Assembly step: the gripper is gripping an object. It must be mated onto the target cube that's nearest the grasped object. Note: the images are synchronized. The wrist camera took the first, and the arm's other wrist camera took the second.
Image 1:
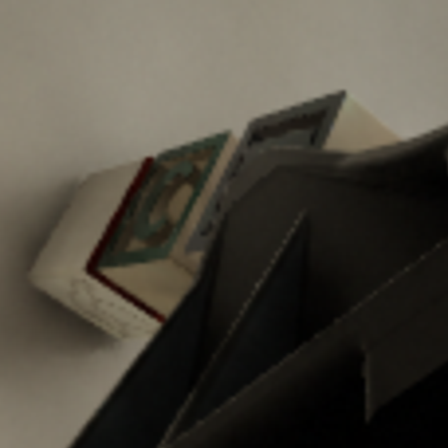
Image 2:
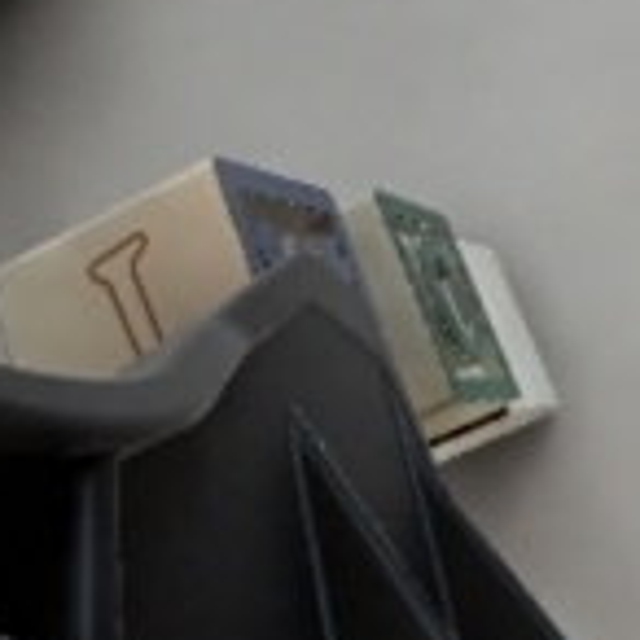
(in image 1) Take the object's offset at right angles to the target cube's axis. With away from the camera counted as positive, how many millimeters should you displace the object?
2.4 mm

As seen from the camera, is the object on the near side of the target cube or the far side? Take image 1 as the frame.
near

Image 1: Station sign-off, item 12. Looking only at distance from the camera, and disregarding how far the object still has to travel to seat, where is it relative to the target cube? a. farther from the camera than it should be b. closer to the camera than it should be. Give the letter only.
b
